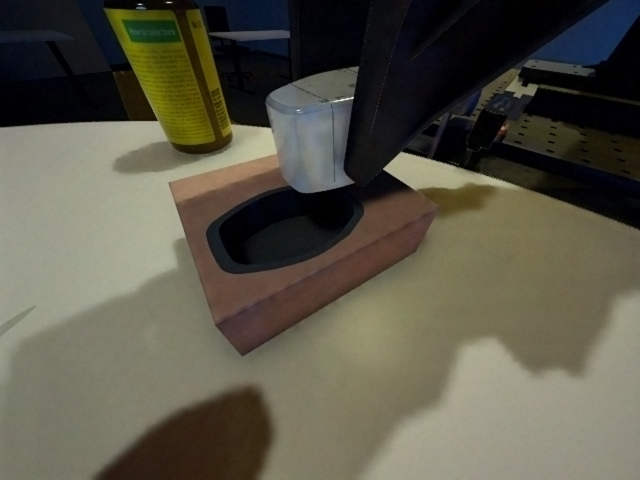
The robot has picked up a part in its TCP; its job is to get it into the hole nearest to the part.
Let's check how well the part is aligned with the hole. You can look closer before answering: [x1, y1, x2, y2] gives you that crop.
[90, 30, 440, 380]
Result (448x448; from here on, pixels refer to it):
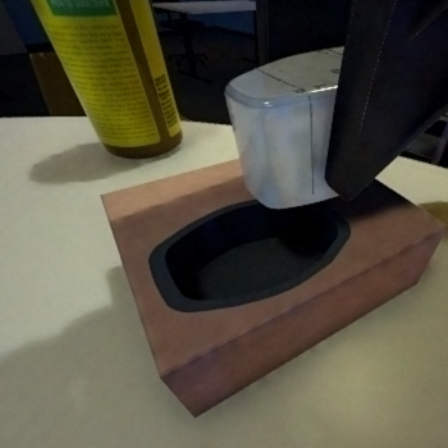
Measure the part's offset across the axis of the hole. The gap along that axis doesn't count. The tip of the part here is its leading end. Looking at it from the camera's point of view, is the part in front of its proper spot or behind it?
behind
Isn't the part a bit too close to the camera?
No
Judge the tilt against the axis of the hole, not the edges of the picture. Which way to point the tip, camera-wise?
Toward the camera.
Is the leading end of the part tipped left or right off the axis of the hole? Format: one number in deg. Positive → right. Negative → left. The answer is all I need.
+5
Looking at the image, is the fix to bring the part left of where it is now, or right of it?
The fix is to bring it left.
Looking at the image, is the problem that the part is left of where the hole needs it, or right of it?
It's right of it.
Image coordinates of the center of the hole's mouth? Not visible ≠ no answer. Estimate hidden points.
(256, 241)
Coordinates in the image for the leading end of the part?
(317, 169)
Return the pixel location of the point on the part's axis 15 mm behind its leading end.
(316, 119)
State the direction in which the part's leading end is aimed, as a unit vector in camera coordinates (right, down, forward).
[0.07, 0.64, 0.77]
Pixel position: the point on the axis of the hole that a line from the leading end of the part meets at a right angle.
(252, 208)
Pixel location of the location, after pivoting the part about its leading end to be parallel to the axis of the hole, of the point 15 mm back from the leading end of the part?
(321, 118)
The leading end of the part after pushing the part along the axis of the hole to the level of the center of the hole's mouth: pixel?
(314, 200)
